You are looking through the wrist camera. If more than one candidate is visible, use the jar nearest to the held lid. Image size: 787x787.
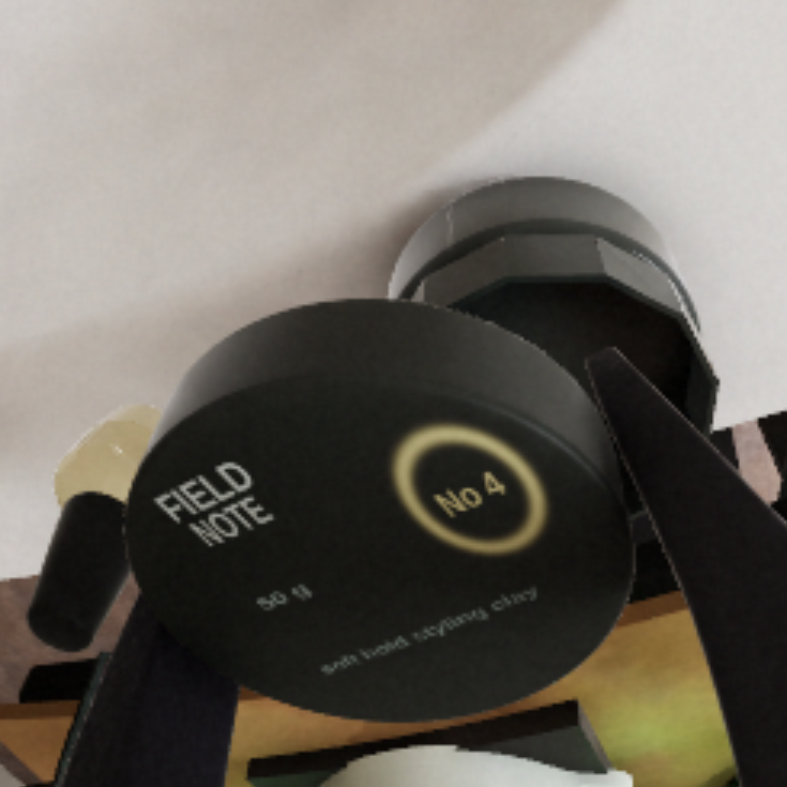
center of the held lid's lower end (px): [384, 495]
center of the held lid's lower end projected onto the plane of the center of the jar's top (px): [395, 385]

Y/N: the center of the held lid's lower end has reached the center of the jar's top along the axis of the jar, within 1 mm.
no

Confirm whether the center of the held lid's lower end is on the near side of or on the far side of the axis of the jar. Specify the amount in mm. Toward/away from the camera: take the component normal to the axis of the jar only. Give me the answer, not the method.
near side, 9.6 mm

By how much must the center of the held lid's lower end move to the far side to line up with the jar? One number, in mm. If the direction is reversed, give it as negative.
9.6
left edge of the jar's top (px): [376, 426]
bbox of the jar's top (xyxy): [378, 274, 717, 543]
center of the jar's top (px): [549, 424]
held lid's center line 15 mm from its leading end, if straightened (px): [377, 565]
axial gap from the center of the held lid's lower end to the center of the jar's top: 29.9 mm
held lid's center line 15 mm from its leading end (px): [377, 565]
